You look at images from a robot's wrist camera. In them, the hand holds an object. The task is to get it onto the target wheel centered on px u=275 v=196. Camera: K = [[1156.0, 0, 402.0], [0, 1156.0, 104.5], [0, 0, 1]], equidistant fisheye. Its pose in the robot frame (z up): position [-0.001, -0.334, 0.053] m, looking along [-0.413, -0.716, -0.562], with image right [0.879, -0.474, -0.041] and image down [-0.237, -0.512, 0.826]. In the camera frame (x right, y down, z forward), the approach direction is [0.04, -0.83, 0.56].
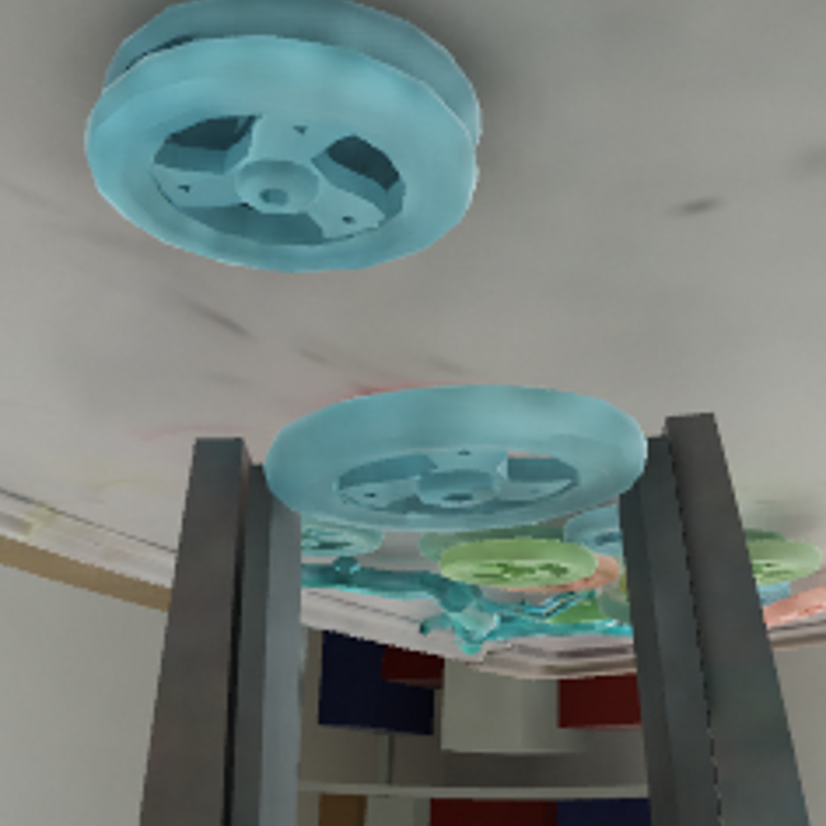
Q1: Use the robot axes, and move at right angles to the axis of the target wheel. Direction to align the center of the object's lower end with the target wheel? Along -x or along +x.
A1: -x
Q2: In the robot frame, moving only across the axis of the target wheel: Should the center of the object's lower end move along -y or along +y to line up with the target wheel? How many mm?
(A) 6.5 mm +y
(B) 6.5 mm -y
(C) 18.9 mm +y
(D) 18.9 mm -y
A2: C
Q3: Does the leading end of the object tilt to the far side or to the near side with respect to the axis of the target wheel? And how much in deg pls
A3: 0 degrees
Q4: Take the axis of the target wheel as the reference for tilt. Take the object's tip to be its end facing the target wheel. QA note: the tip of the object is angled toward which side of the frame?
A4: Left
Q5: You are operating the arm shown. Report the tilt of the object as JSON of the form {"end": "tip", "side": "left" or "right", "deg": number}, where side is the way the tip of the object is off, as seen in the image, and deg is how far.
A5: {"end": "tip", "side": "left", "deg": 4}
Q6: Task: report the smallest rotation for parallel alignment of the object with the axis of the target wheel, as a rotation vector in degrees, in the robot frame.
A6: [-2, -3, 0]
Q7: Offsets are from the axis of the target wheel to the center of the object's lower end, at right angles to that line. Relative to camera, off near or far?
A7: Far
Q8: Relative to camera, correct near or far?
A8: Near
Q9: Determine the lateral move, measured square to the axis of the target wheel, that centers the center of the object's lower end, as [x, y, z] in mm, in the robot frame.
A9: [-6.3, 18.9, 0.0]
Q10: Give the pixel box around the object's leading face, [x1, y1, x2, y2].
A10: [268, 372, 639, 487]
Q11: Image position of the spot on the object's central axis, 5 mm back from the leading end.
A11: [457, 498]
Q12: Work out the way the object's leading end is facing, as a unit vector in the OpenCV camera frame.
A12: [-0.03, -0.83, 0.56]
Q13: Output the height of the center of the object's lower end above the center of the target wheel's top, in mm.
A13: 14.4 mm
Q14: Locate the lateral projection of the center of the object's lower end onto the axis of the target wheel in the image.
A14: [257, 371]
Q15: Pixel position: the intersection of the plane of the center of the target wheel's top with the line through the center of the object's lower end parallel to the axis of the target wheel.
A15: [458, 281]
